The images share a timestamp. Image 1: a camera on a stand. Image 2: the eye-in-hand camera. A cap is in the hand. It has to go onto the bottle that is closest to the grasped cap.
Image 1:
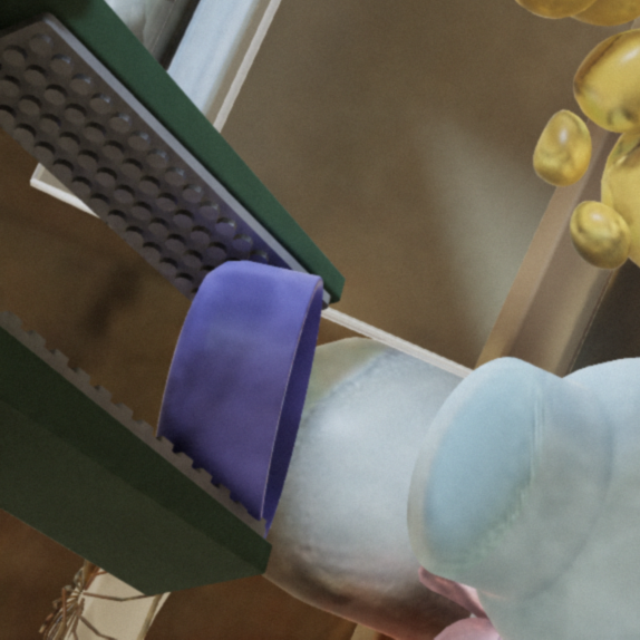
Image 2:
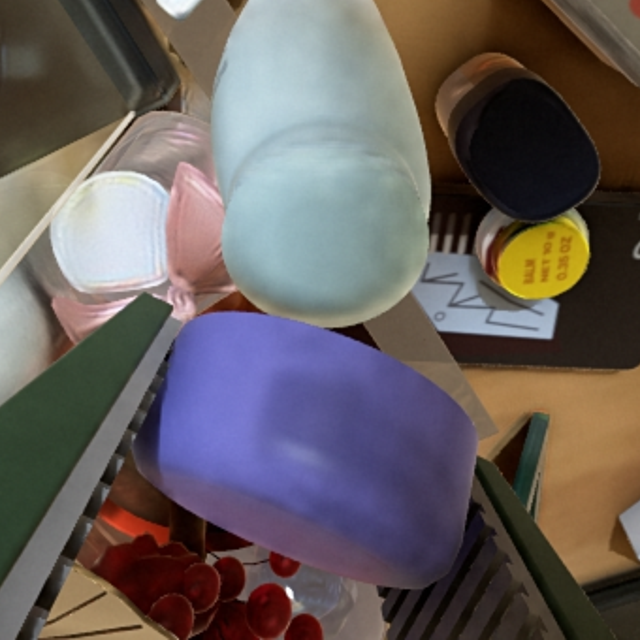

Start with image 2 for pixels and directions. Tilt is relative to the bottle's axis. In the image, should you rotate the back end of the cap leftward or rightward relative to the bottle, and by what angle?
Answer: Rightward, 20°
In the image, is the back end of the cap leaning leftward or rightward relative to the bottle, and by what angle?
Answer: Leftward, 20°
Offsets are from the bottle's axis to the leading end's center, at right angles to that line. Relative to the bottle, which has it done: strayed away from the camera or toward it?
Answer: away
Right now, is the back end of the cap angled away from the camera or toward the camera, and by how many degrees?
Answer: Away from the camera, 24 degrees
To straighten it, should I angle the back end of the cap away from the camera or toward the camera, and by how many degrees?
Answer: Toward the camera, 24 degrees
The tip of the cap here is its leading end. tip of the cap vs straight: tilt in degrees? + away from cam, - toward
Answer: -24°
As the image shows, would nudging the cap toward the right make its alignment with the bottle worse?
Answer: No
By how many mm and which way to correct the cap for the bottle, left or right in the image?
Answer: 1 mm right
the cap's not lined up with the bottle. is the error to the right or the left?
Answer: to the left
